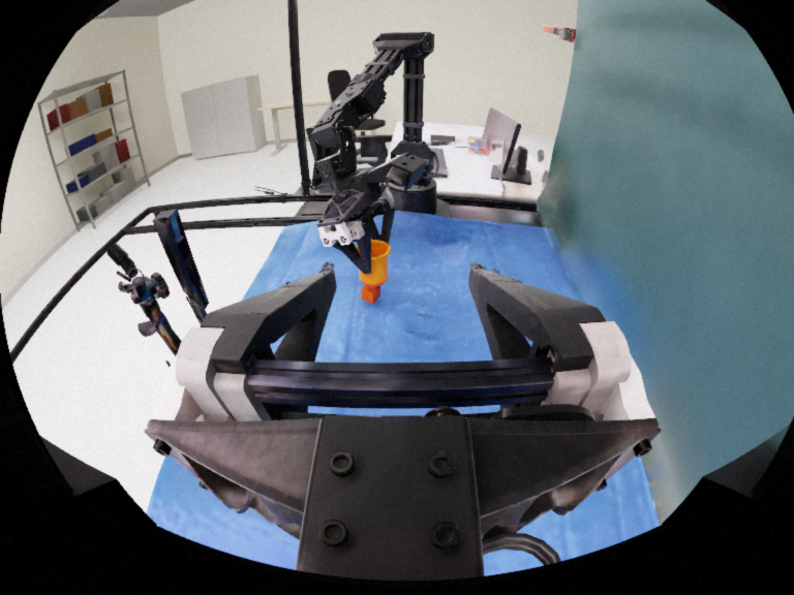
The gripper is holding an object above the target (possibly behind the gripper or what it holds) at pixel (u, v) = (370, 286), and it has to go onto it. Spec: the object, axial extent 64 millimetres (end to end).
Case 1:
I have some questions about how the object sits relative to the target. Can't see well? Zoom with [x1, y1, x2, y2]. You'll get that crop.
[310, 220, 420, 330]
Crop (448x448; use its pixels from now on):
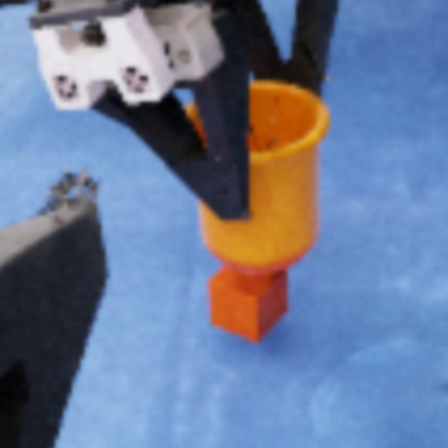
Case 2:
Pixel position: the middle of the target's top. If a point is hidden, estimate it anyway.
(247, 273)
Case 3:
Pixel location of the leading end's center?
(262, 247)
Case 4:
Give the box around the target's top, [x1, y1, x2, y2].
[206, 247, 288, 299]
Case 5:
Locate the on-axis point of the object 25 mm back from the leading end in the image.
(258, 198)
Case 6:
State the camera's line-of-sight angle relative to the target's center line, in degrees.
51
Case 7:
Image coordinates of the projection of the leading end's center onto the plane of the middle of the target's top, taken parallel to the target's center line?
(263, 267)
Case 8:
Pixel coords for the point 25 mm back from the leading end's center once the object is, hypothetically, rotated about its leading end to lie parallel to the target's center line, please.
(260, 199)
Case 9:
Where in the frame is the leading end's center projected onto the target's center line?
(246, 253)
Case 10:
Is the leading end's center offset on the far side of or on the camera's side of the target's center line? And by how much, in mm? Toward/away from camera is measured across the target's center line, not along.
Hard to tell from this view: somewhere between 3 mm to the camera's side and 9 mm to the far side. A closer look or another angle would help.
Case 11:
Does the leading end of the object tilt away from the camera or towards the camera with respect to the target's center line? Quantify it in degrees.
1° towards
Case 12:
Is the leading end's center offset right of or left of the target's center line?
Right
